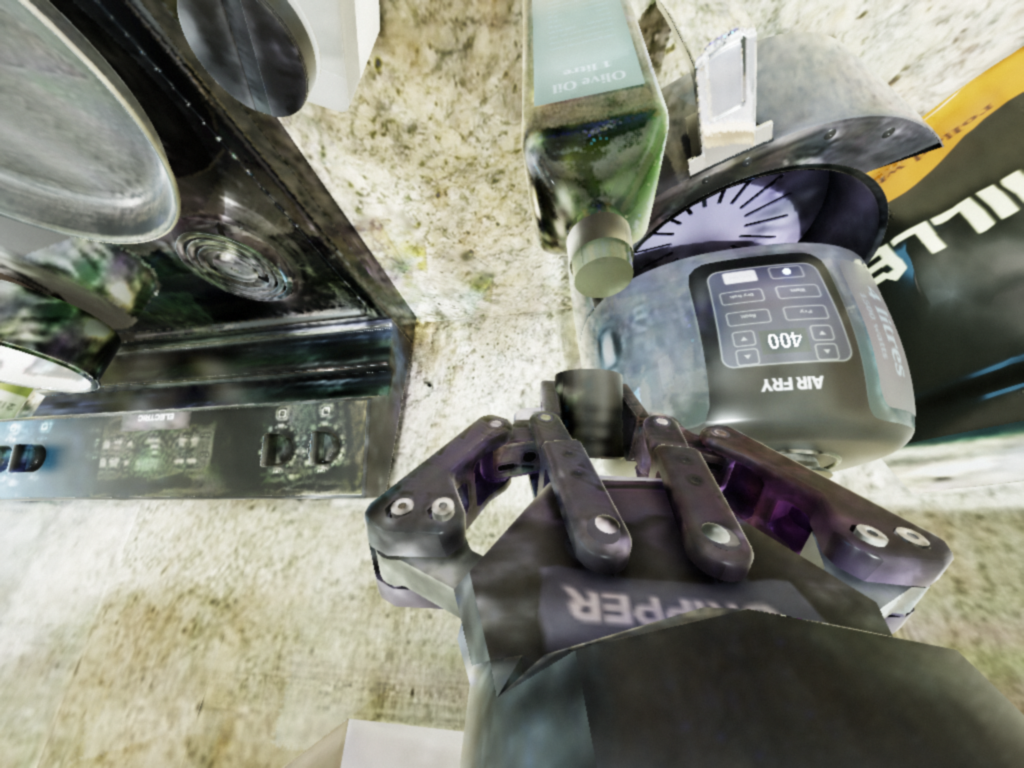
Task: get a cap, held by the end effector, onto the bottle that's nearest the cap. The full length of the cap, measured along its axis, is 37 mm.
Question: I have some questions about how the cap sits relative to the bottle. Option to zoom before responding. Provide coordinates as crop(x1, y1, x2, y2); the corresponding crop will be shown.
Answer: crop(440, 220, 710, 490)
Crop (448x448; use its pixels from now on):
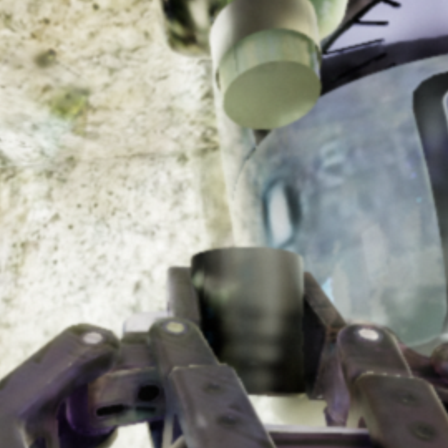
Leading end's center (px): (245, 260)
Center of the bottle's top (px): (271, 97)
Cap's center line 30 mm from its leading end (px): (245, 367)
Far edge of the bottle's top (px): (273, 128)
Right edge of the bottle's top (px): (321, 88)
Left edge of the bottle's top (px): (222, 106)
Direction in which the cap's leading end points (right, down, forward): [0.05, -0.98, 0.20]
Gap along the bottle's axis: 43.5 mm
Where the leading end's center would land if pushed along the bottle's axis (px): (233, 138)
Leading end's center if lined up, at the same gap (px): (288, 227)
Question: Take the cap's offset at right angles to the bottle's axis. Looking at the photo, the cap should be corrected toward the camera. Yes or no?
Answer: Yes
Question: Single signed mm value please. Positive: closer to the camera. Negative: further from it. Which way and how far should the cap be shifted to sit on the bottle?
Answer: 15.3
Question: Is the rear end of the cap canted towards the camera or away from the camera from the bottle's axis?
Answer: Away
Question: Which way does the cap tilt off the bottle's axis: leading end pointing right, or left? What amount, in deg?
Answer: Right, 6°
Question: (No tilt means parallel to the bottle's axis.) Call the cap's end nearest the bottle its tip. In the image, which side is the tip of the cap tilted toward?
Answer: Right
